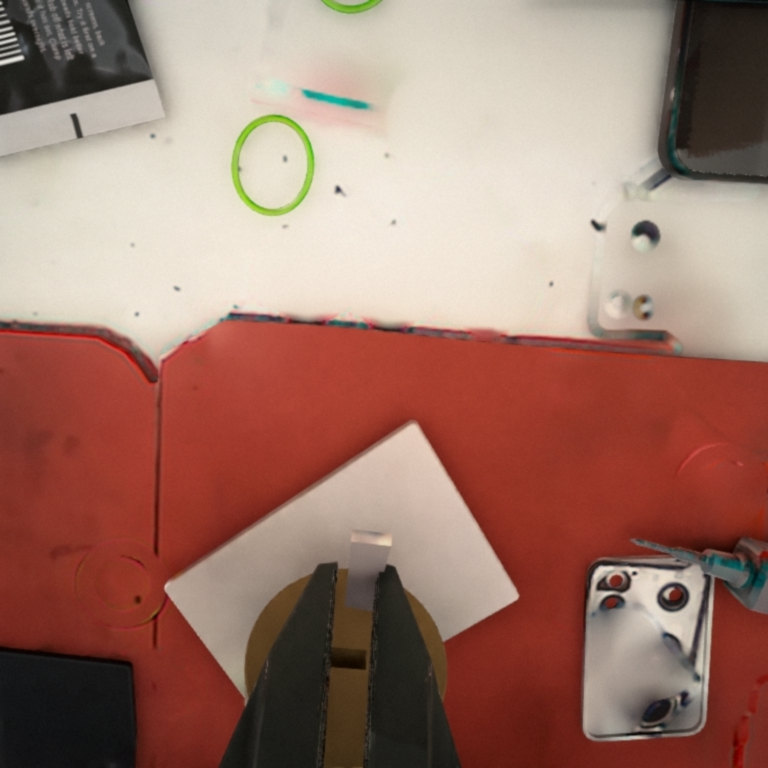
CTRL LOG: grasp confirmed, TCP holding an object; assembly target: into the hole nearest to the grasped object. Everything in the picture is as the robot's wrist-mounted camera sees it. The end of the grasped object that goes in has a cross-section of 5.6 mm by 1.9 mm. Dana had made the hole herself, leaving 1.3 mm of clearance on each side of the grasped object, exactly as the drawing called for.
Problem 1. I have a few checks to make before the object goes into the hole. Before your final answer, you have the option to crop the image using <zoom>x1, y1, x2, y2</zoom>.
<zoom>150, 438, 480, 768</zoom>
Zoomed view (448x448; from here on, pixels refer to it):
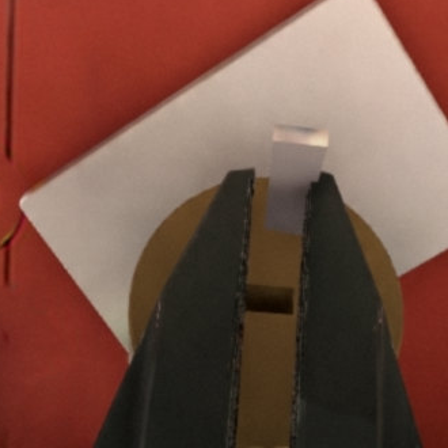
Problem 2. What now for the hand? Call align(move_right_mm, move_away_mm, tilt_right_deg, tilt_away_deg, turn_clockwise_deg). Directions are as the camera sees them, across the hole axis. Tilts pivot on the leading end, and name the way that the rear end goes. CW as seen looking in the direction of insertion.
align(-0.1, 4.1, 0, 9, -1)
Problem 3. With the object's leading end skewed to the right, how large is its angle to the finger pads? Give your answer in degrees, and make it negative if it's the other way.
-1
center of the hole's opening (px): (268, 299)
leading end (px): (285, 227)
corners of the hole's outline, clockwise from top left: (244, 283), (294, 287), (293, 315), (242, 310)
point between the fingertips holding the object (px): (293, 174)
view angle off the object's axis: 18°
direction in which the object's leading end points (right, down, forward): [-0.09, 0.58, 0.81]
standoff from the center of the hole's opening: 32.4 mm
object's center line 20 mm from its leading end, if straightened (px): (304, 148)
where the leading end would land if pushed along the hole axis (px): (263, 324)
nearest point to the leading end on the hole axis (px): (291, 200)
